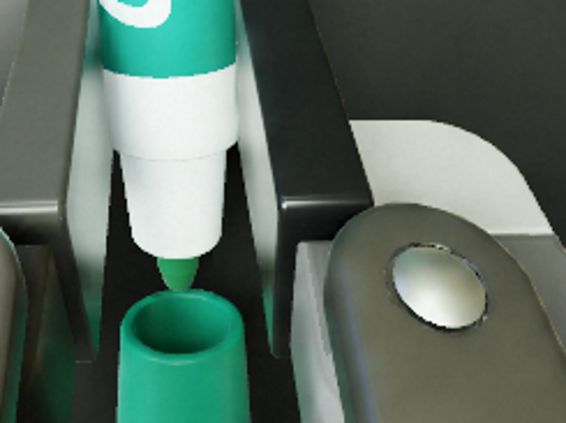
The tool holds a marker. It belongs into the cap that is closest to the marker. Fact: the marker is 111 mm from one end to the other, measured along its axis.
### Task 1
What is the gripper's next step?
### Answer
Tilt the marker's back end 5 degrees away from the viewer, pivoting on its leading end. Shift the marker 3 mm away from the viewer. Then guide it straight in.
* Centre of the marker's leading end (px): (179, 284)
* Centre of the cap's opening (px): (181, 321)
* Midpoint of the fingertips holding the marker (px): (166, 8)
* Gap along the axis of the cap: 7 mm
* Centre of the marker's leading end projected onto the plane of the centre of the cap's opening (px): (182, 336)
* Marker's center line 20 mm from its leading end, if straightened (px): (167, 131)
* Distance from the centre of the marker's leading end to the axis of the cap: 3 mm
